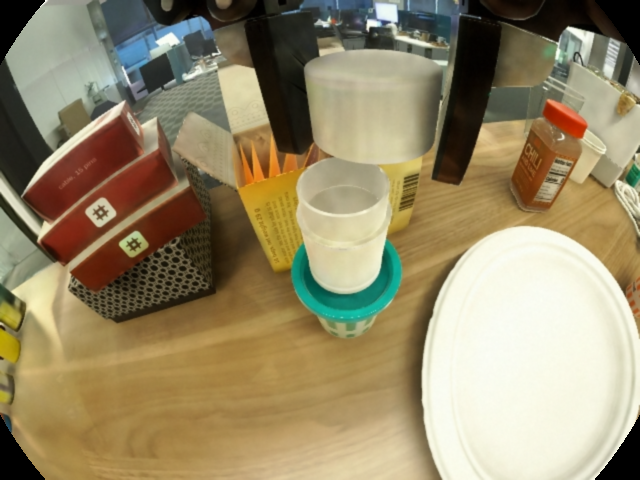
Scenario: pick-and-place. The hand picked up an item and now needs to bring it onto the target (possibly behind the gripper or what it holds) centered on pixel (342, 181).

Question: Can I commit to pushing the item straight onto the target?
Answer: Not yet. Shift the item 9 mm left. Then guide it straight on.
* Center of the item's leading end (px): (373, 130)
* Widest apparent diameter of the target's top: 94 px
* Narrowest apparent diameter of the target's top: 60 px
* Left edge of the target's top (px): (296, 182)
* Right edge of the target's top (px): (390, 182)
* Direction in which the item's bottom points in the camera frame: [0.12, 0.61, 0.78]
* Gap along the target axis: 18 mm
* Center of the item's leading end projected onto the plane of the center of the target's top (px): (372, 181)
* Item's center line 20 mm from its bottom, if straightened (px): (373, 58)
